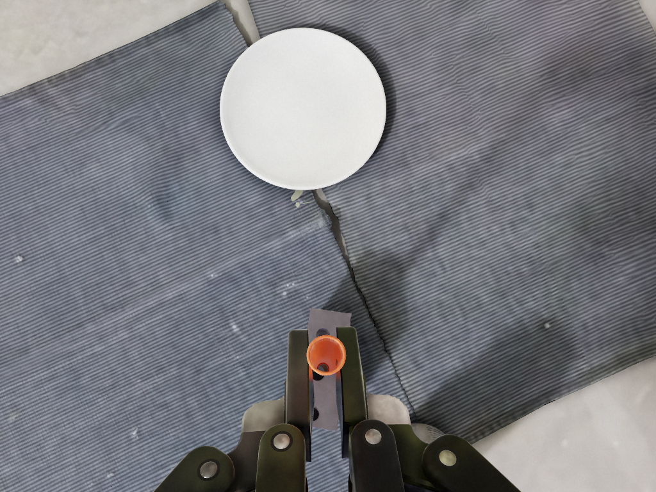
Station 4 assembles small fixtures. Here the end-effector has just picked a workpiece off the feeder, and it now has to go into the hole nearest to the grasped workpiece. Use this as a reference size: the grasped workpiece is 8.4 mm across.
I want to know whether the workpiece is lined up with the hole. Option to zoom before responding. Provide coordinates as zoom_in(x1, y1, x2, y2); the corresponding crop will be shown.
zoom_in(280, 310, 380, 410)
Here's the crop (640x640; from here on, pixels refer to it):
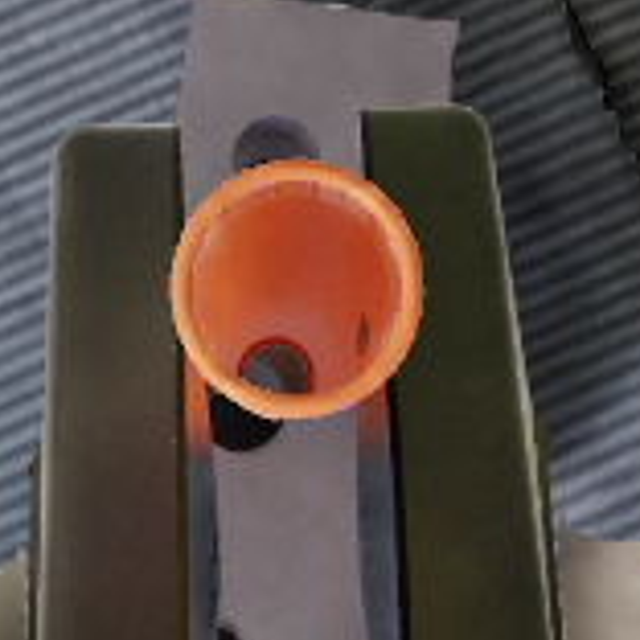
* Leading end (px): (275, 378)
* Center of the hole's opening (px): (240, 404)
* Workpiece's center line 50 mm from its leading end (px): (277, 371)
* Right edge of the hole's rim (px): (286, 404)
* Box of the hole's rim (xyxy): [194, 357, 286, 452]
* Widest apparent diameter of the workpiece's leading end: 81 px
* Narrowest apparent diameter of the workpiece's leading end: 78 px
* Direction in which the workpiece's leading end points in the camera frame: [-0.01, 0.26, 0.96]
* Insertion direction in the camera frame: [-0.02, 0.36, 0.93]
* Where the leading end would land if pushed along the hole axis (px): (275, 378)
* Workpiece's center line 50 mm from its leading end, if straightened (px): (280, 311)

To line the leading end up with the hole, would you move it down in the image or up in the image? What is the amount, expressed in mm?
Down, 3 mm

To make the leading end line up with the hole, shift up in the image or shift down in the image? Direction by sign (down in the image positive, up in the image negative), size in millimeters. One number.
+3

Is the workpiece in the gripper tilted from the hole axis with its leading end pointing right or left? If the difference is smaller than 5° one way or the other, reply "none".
none

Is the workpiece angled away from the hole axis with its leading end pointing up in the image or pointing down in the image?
Up

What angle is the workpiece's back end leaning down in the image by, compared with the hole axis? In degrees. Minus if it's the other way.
+6

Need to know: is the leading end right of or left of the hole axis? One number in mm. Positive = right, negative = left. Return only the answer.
+4

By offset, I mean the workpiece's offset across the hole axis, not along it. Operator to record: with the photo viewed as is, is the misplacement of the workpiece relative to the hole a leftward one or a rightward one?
Rightward
